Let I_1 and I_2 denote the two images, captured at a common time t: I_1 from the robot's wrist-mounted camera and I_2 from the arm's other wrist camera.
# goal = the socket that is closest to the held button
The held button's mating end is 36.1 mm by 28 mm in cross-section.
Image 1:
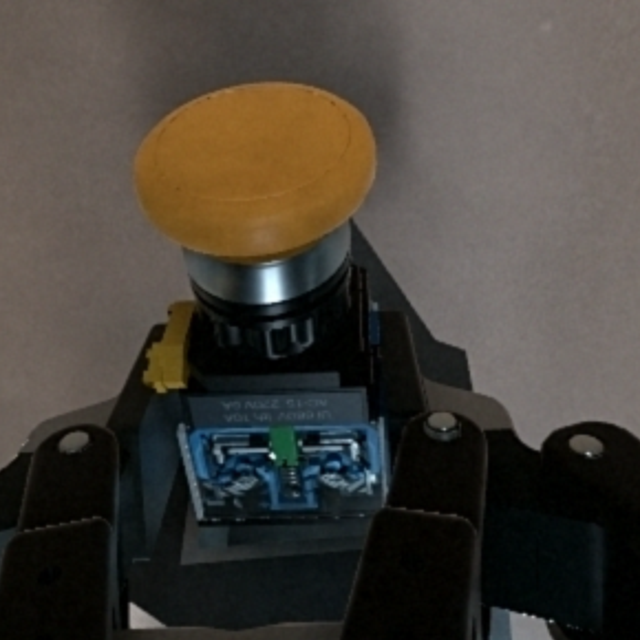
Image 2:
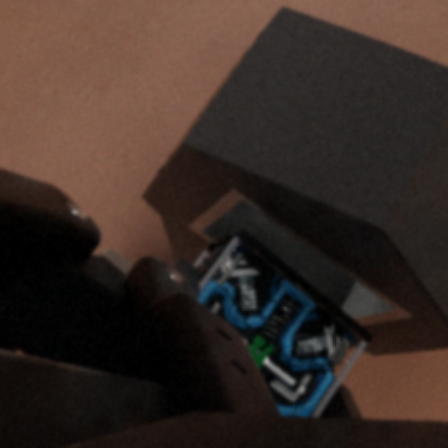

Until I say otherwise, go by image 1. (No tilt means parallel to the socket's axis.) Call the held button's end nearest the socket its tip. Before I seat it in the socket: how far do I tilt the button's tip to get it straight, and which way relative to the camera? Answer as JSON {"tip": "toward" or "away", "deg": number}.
{"tip": "away", "deg": 3}

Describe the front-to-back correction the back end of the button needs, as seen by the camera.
Leaning toward the camera

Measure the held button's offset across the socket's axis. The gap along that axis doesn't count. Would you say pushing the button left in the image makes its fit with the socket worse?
Yes

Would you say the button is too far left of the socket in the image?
Yes

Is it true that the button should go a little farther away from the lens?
Yes

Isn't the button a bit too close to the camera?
Yes

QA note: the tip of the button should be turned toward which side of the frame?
Right

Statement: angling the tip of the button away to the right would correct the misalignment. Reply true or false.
true

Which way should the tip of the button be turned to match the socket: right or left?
Right
